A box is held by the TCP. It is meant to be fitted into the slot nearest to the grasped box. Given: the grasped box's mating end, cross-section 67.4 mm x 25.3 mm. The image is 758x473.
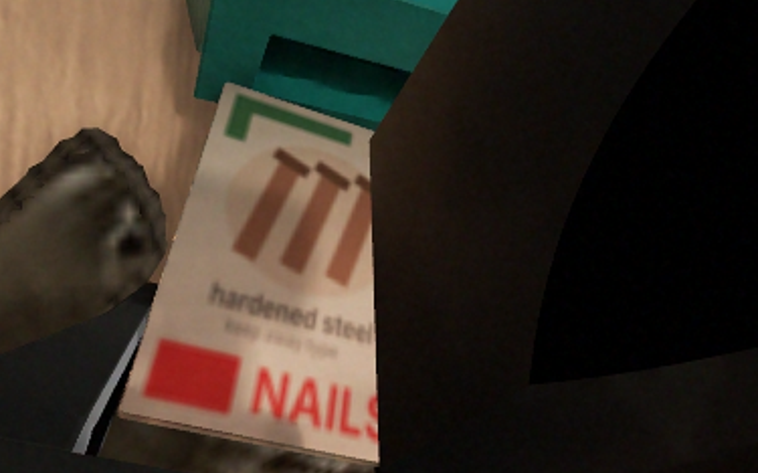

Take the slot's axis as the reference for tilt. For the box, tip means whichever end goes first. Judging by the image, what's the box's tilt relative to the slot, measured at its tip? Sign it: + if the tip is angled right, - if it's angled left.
5°
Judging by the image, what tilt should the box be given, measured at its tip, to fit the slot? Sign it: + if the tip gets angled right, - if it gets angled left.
-5°
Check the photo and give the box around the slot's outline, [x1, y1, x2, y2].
[251, 33, 483, 137]
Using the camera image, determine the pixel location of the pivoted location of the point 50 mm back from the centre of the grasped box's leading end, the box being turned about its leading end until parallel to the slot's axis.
[306, 279]
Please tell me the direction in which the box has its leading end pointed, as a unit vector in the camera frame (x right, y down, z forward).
[0.15, -0.84, 0.52]
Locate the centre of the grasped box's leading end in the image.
[315, 134]
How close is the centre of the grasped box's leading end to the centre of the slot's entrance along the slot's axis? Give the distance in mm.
7 mm
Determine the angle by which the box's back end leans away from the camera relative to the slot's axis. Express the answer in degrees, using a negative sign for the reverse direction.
0
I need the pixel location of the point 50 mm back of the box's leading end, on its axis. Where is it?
[289, 277]
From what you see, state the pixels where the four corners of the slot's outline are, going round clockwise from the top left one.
[270, 33], [483, 92], [440, 137], [251, 90]
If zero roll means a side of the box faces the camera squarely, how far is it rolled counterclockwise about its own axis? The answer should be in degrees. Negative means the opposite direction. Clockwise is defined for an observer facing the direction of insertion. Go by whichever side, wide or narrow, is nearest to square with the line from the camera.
-13
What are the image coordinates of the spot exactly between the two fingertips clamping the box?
[269, 328]
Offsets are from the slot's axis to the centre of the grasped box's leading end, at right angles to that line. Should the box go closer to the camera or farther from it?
Closer
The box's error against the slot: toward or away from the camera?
Away
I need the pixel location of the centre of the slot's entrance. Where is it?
[365, 91]
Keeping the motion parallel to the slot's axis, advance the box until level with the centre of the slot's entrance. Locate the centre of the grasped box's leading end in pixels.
[316, 118]
